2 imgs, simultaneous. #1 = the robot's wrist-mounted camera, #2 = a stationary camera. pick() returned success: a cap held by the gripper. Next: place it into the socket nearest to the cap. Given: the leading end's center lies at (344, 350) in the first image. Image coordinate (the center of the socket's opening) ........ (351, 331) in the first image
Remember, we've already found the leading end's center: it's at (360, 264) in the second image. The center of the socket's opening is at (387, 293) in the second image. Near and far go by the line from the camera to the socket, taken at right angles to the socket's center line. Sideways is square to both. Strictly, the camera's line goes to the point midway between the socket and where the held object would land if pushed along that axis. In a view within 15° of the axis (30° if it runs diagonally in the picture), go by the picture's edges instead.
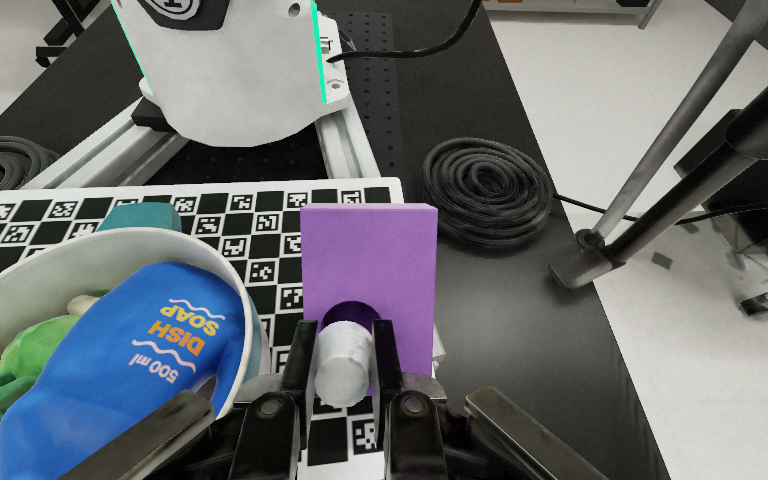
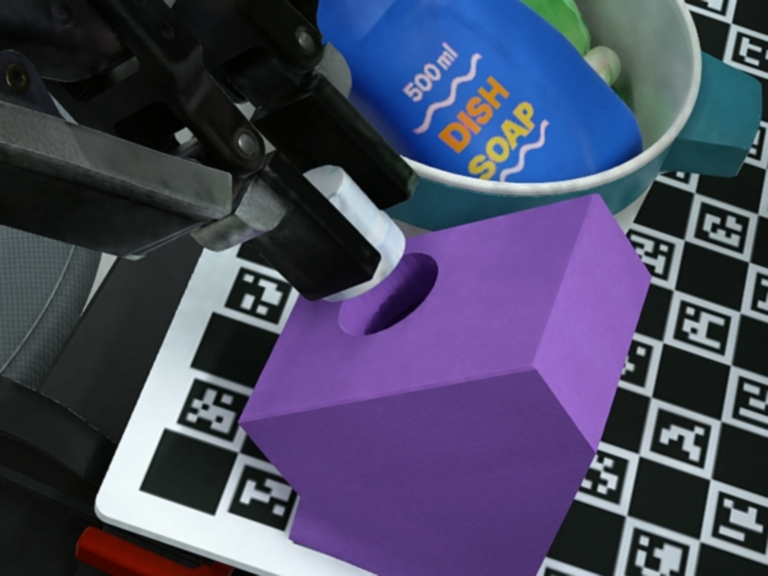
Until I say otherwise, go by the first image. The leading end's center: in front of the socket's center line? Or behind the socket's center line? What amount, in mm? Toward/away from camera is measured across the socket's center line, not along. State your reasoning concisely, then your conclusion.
The first image: leading end at (344, 350), socket at (351, 331)
The second image: leading end at (360, 264), socket at (387, 293)
Let g be the gap along the axis, d the offset away from the first image's camera, and s the offset to the right in the first image
s ≈ -2.6 mm
In the first image it looks 7.2 mm out along the axis: 0.42 g + 0.91 d + 0.02 s = 7.2
In the second image it looks 9.3 mm out along the axis: 0.86 g + 0.36 d - 0.35 s = 9.3
Solving: g = 8.0 mm, d = 4.3 mm
Answer: 4.3 mm behind
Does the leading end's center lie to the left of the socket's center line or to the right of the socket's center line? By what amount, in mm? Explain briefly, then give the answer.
Leading end at (344, 350), socket at (351, 331)
Gap along the axis ≈ 7.9 mm
Pushed straight in, it lands at (345, 341)
Its miss has a component of 6.1 px to the left
Scale that way ≈ 2.38 px/mm
Offset = 6.1 / 2.38 = 2.6 mm
Answer: 2.6 mm left
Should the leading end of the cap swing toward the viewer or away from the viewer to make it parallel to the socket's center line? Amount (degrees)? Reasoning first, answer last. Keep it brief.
If it were straight, the cap would be seen about 28° from end-on
It's seen about 25° from end-on
Its rear end leans 28 - 25 = 3° toward the viewer, so its leading end points away from the viewer
Answer: 3° toward
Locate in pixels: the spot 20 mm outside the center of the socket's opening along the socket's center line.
(350, 355)
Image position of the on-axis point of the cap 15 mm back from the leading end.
(343, 368)
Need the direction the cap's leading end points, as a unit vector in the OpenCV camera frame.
[-0.08, -0.14, 0.99]
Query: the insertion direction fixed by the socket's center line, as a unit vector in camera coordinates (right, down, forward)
[-0.07, -0.18, 0.98]
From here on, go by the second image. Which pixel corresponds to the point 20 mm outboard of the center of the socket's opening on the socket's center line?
(343, 233)
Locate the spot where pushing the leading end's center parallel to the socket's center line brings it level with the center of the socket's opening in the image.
(377, 288)
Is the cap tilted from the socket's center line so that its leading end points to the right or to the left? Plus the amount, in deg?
1° left
